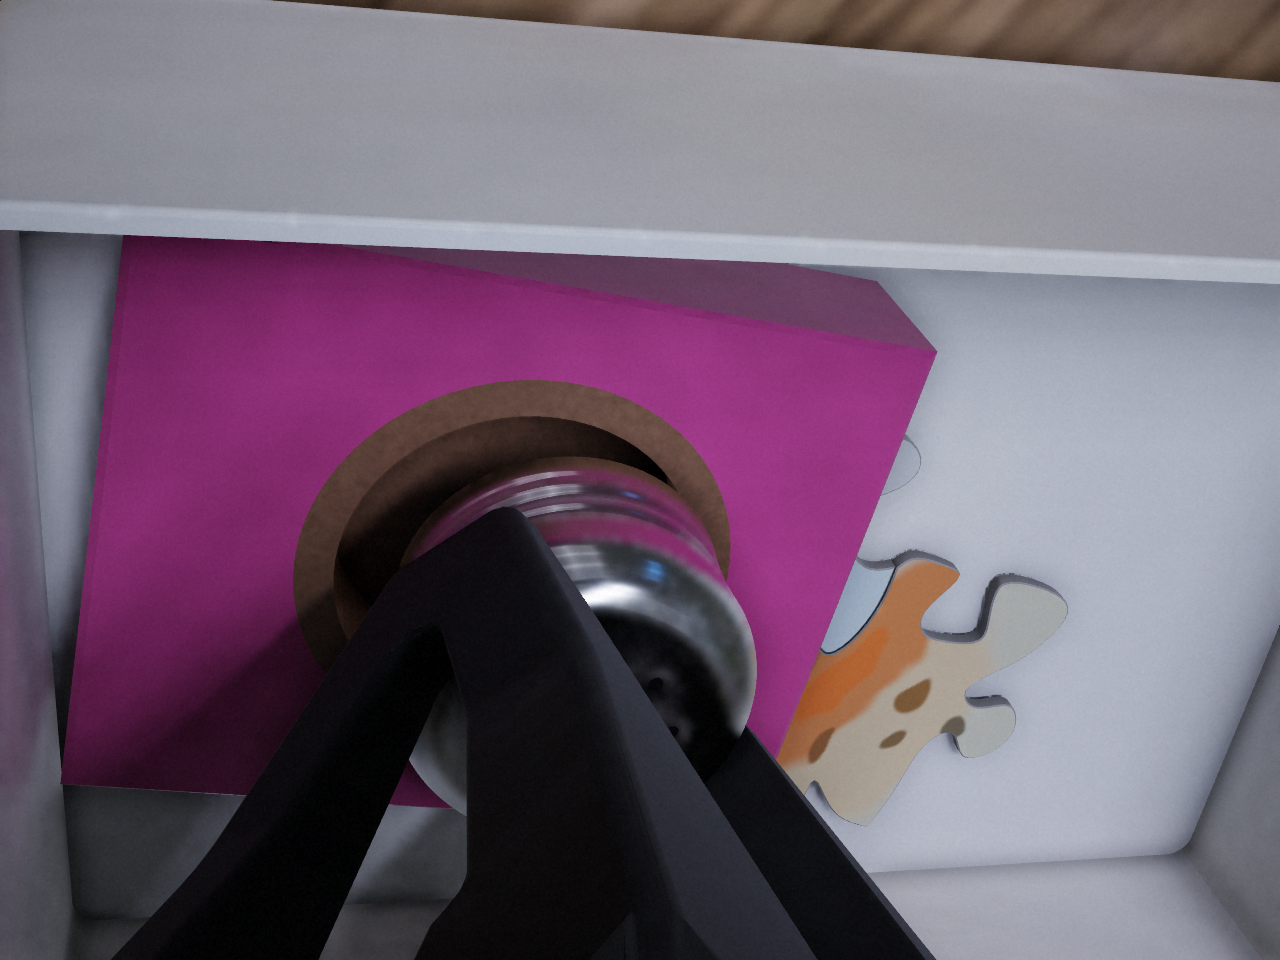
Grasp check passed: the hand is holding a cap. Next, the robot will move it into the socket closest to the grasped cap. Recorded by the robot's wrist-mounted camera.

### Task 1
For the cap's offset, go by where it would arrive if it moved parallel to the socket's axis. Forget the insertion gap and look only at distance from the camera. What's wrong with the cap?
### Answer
Too far from the camera.

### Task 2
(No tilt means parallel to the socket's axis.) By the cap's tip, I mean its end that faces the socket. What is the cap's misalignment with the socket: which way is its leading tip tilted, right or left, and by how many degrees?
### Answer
Right, 2.1 degrees

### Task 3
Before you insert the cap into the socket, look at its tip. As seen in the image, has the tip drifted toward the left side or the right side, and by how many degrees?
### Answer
The right side, 2.1 degrees

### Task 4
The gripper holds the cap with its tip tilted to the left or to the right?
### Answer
The tip is tilted to the right.

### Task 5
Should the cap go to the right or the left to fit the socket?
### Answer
It should go to the left.
